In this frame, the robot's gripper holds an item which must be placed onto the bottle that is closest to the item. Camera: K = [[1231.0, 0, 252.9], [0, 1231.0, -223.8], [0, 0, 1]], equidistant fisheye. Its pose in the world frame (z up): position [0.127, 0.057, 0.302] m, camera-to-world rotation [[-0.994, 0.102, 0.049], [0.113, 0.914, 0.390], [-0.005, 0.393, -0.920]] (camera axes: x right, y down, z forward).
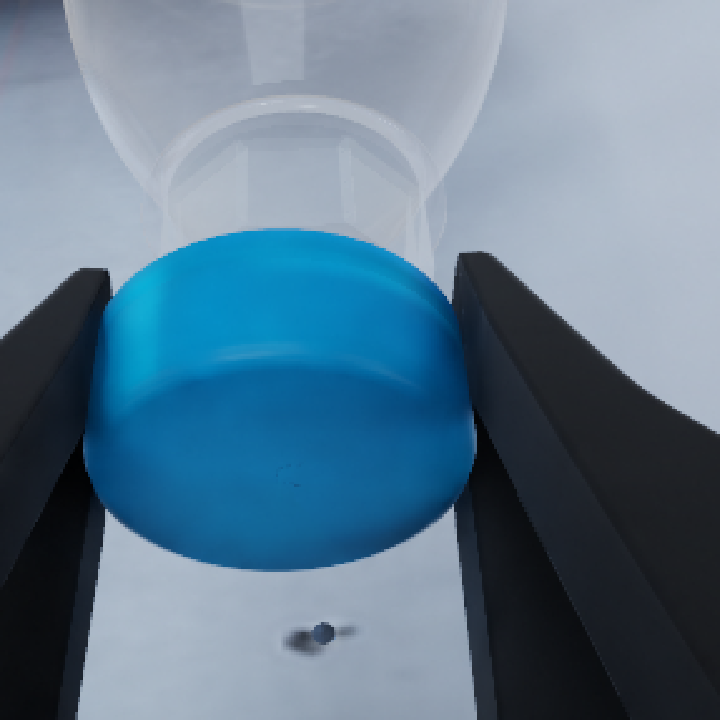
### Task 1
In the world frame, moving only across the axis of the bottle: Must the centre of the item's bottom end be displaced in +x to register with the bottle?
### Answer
no
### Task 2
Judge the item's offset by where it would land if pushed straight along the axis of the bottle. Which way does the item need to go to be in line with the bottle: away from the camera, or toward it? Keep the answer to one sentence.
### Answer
It needs to go away from the camera.
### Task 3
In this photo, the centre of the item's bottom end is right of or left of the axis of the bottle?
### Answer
left
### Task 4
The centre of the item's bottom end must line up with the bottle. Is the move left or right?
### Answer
right
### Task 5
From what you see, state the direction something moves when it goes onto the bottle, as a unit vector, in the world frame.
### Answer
[0.00, 0.00, -1.00]
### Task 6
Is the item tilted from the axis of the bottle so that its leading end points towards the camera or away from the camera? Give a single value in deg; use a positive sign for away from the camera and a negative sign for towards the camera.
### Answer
2
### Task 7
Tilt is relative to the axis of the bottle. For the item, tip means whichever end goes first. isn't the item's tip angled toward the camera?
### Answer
no
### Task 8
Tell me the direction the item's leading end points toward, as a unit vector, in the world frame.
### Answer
[0.00, 0.04, -1.00]
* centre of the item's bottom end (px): (278, 356)
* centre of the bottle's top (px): (297, 309)
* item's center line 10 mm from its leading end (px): (279, 441)
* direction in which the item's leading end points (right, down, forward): [0.00, -0.36, 0.93]
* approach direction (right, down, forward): [0.00, -0.39, 0.92]
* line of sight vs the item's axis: 48°
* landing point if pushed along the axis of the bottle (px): (277, 305)
